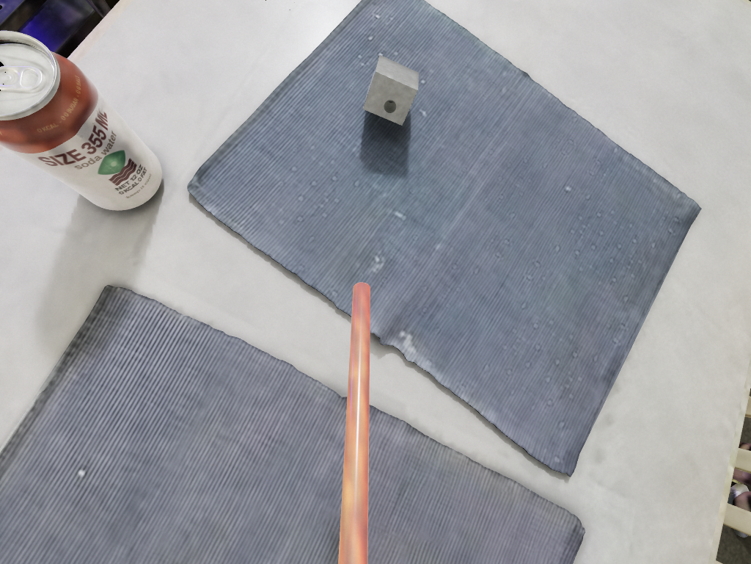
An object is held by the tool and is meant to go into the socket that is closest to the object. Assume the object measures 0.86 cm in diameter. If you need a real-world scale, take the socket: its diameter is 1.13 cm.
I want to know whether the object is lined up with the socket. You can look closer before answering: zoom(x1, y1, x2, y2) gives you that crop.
zoom(190, 50, 570, 430)
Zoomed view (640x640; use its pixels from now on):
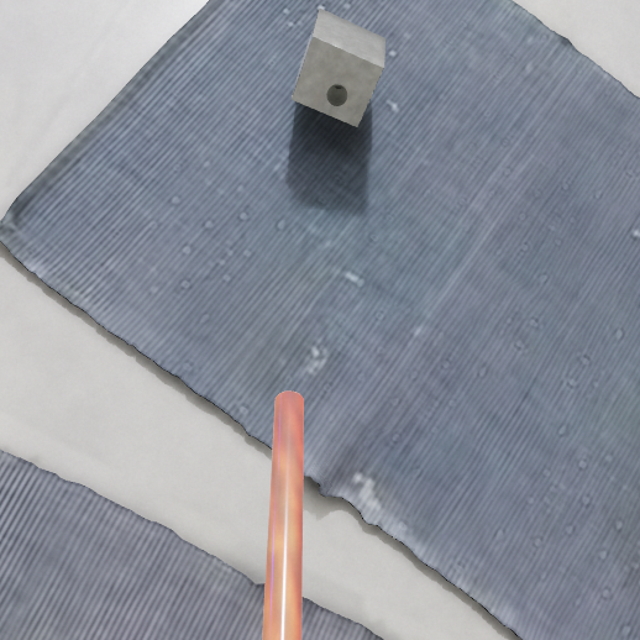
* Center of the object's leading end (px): [289, 399]
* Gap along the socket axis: 213.6 mm
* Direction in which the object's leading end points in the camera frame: [0.00, -0.75, 0.67]
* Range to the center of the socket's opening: 34.9 cm
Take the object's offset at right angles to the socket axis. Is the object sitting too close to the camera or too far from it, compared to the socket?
Too close
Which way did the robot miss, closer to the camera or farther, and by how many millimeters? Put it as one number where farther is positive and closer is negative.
-2.8 mm
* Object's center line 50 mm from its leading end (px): [284, 558]
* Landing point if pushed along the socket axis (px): [337, 89]
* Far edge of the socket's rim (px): [335, 106]
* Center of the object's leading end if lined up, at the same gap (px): [290, 405]
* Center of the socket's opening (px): [337, 95]
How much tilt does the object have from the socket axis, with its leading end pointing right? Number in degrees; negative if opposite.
-5
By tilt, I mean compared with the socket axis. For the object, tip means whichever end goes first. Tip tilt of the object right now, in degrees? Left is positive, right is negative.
+5°
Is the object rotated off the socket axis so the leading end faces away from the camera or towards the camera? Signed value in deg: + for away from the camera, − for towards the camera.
+2
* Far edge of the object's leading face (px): [288, 409]
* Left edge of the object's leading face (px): [275, 398]
